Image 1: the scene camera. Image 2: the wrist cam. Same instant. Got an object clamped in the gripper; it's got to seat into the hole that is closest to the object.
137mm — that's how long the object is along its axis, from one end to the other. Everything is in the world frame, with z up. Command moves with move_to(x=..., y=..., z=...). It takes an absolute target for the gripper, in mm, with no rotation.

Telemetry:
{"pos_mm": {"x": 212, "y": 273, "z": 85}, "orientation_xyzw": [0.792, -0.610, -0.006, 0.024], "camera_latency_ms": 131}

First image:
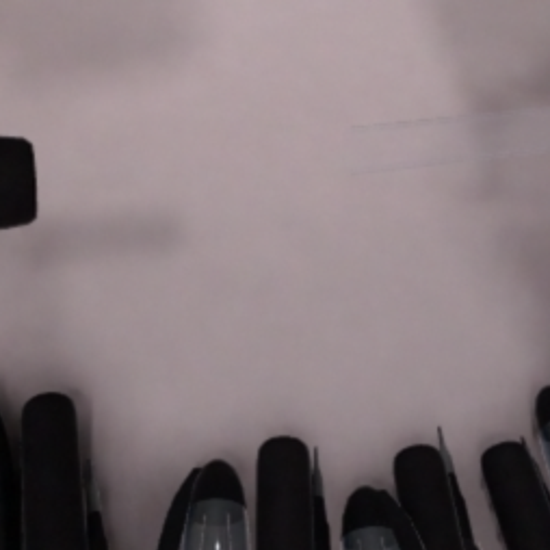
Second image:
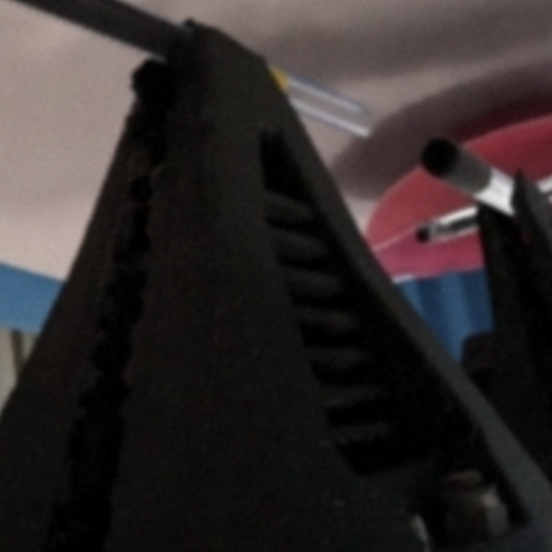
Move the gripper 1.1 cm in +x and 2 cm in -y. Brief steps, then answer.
Now at {"x": 212, "y": 273, "z": 85}
Move by {"x": 11, "y": -20, "z": 0}
x: 212 + 11 = 223
y: 273 - 20 = 253
z: 85 + 0 = 85
=> move_to(x=223, y=253, z=85)
